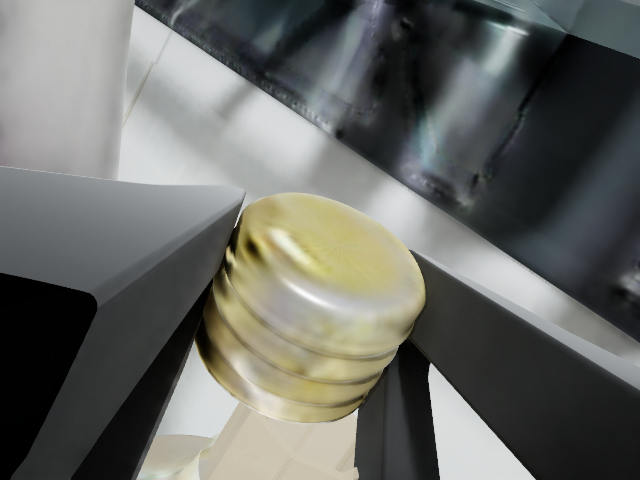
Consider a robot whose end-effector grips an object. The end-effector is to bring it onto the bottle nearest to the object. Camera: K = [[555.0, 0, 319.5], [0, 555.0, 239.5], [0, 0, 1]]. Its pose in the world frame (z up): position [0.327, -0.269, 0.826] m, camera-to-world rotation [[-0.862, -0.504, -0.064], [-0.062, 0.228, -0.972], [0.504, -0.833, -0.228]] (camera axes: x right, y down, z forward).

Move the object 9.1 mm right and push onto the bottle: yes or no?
No. Swing the object's rear end 3° right and 17° away from the camera, pivoting on its leading end. Then make that move, and slide it straight on.

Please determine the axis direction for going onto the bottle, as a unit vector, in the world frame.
[0.00, 0.00, -1.00]

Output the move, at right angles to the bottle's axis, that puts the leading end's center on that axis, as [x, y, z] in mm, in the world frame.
[-8.8, 2.2, 0.0]

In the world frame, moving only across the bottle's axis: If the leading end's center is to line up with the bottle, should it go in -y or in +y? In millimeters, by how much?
2.2 mm +y

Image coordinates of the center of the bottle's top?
[314, 421]

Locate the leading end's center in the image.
[286, 344]

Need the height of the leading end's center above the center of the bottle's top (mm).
6.9

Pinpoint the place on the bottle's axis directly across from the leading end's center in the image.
[340, 382]
